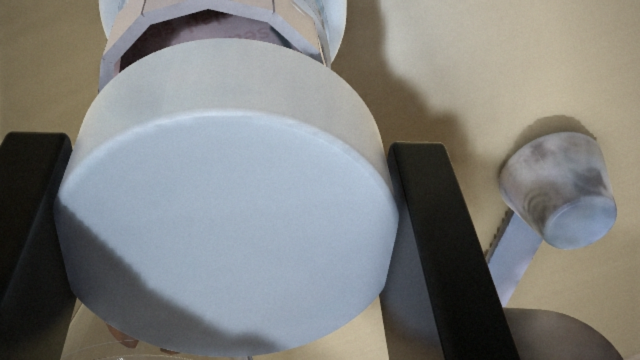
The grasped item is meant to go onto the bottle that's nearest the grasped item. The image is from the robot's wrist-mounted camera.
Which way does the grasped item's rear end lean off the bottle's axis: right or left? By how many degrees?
1° left
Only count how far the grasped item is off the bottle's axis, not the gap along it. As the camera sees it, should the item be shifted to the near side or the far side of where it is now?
the near side
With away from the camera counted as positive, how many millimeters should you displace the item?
-1.6 mm
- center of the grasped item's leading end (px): [234, 174]
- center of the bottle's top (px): [217, 108]
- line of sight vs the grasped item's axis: 39°
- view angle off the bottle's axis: 33°
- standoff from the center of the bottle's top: 14.9 mm
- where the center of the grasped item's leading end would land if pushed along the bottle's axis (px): [235, 117]
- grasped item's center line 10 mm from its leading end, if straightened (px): [234, 220]
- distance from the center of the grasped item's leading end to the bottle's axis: 3.4 mm
